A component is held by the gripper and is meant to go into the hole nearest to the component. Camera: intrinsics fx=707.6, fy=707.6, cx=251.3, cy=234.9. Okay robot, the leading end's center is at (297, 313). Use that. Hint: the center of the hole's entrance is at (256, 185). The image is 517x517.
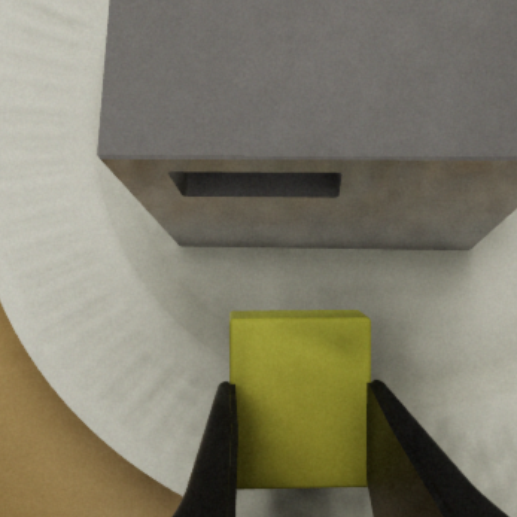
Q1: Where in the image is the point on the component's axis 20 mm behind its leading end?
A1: (297, 417)
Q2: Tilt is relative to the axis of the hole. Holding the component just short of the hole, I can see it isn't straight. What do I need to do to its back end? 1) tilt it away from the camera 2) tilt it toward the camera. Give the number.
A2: 2
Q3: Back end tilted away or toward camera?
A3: away
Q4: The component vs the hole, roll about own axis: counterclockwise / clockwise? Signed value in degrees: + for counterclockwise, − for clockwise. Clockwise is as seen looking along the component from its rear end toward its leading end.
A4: -7
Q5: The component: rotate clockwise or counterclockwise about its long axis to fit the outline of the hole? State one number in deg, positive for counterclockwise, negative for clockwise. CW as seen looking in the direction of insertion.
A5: 7
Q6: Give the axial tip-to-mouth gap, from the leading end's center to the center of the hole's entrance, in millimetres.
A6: 23.6
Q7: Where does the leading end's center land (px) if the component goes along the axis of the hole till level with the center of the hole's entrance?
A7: (299, 195)
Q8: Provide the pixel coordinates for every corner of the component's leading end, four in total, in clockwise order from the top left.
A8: (228, 310), (360, 309), (372, 317), (229, 318)
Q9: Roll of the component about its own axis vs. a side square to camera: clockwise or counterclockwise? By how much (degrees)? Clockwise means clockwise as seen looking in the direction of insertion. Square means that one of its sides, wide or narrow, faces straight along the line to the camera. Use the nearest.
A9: 6° clockwise
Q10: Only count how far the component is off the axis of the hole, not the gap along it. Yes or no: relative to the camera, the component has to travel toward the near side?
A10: Yes
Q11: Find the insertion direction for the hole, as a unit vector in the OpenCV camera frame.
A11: [0.03, -0.98, 0.21]
